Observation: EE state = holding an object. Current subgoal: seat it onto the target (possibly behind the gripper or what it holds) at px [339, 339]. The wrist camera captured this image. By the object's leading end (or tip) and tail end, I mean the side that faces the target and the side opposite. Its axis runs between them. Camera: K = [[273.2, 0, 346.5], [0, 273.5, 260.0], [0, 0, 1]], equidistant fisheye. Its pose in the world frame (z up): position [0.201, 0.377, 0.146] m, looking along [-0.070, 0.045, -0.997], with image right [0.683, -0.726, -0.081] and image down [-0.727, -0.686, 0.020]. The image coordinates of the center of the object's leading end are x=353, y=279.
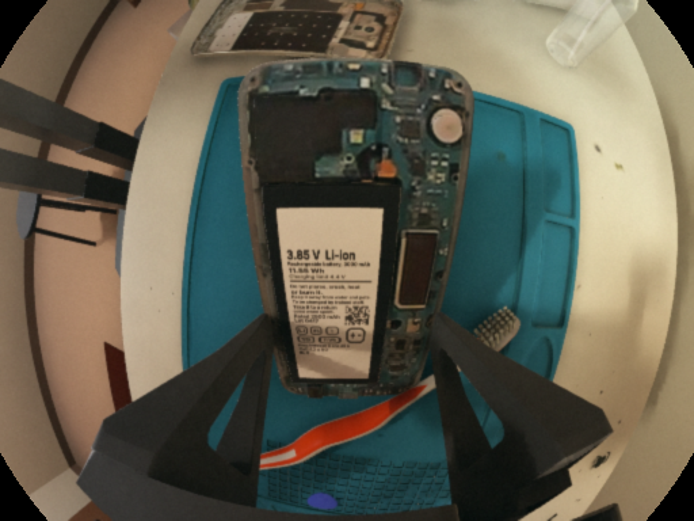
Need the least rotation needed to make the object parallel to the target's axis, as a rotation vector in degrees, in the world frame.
[-23, 17, 0]
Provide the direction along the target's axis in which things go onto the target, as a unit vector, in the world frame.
[0.00, 0.00, -1.00]
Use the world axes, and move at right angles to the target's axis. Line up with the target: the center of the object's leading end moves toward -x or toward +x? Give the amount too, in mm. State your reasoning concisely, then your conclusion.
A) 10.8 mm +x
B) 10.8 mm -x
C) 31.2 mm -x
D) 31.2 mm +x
Move to the right ≈ -9.3 mm, along [0.68, -0.73, 0.00]
Move toward the bottom of the picture ≈ 34.1 mm, along [-0.73, -0.68, 0.00]
x: -9.3 × 0.68 + 34.1 × -0.73 = -31.2 mm
Final answer: C
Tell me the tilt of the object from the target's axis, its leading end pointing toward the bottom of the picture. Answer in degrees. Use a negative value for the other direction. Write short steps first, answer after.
Leading end at x=353, y=279
10 mm back along its center line: x=354, y=296
If it were straight, that would be at x=352, y=282
The difference has a component of 14.4 px toward the bottom of the picture
At about 3.08 px/mm, that's 14.4 / 3.08 = 4.7 mm
Its tail end leans asin(4.7 / 10) = 28° that way, so its leading end points toward the top of the picture
Final answer: -28
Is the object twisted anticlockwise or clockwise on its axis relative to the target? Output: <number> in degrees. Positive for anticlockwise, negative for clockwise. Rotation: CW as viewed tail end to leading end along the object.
6
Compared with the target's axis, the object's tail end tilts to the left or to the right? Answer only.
Right
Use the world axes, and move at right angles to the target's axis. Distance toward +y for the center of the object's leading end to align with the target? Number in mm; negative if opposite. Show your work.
Move to the right ≈ -9.3 mm, along [0.68, -0.73, 0.00]
Move toward the bottom of the picture ≈ 34.1 mm, along [-0.73, -0.68, 0.00]
y: -9.3 × -0.73 + 34.1 × -0.68 = -16.4 mm
Final answer: -16.4
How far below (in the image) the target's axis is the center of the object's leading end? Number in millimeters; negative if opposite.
-34.1
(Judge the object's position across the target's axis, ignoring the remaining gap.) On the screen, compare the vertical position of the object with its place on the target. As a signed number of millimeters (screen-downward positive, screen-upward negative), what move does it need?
+34.1 mm
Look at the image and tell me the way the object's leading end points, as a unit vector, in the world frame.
[0.29, 0.38, -0.88]
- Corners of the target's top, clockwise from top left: x=228, y=84, x=522, y=113, x=437, y=517, x=203, y=475
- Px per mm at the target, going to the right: 2.0
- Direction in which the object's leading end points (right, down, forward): [-0.01, -0.48, 0.87]
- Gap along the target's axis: 37.0 mm
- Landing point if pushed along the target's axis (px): x=358, y=272
